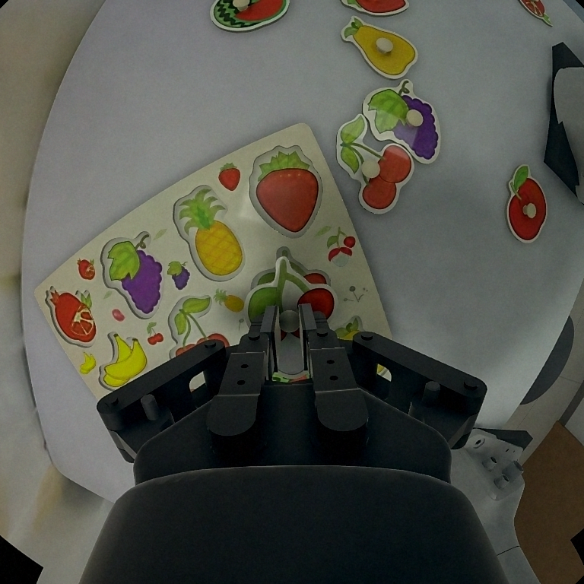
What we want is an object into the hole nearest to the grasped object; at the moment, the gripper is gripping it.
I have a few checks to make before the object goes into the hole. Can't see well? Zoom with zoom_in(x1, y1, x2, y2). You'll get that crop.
zoom_in(200, 230, 400, 430)
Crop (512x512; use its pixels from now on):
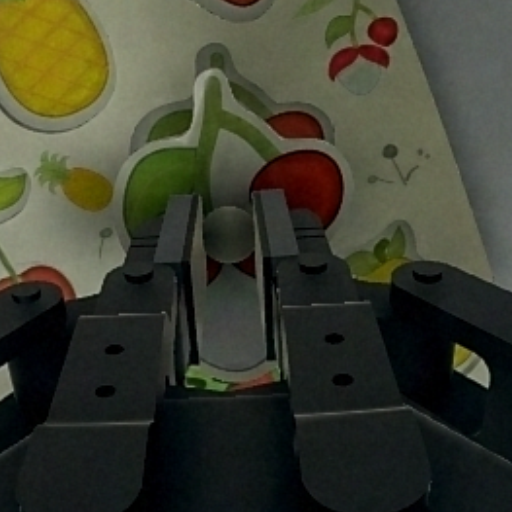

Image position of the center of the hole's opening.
(225, 185)

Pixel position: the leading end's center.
(223, 233)

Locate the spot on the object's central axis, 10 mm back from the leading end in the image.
(222, 246)

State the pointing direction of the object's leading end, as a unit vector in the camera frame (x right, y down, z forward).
[0.00, -0.19, 0.98]

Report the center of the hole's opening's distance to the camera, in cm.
20.2 cm

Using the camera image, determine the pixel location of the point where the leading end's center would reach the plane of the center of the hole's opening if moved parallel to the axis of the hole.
(224, 187)

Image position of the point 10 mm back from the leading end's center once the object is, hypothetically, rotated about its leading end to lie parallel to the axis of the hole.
(223, 250)

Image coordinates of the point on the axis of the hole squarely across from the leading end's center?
(224, 230)

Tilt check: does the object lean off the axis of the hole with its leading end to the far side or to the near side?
far side

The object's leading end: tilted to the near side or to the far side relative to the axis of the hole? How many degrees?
far side, 6°
